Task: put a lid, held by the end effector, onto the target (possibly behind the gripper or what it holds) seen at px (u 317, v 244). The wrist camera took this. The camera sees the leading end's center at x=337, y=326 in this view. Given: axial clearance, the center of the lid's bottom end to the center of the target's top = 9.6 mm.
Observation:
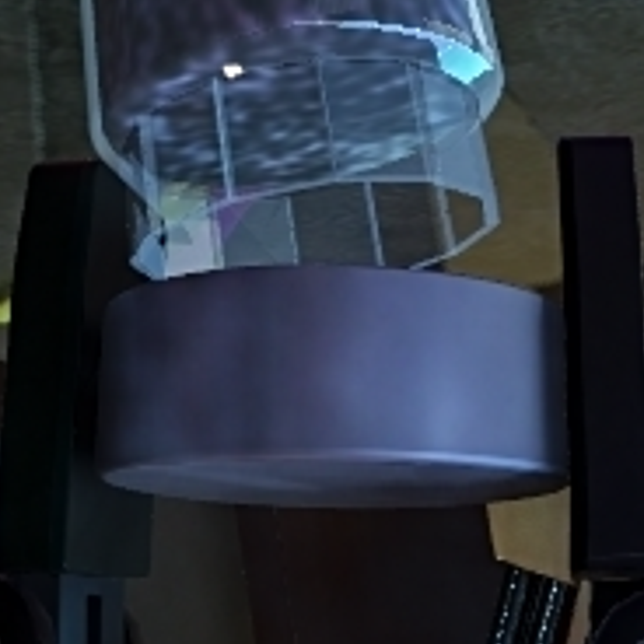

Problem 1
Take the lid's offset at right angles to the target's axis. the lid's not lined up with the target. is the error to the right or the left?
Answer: to the right

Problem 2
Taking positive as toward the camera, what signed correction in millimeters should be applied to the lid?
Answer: -5 mm

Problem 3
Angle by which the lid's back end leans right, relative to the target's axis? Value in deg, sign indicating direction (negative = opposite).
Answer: -10
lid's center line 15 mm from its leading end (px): x=335, y=489
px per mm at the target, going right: 10.2
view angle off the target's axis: 73 degrees
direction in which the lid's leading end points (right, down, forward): [0.01, -0.94, 0.34]
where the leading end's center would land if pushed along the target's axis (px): x=322, y=228
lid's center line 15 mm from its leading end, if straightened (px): x=363, y=487
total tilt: 10 degrees
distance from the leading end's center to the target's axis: 5 mm
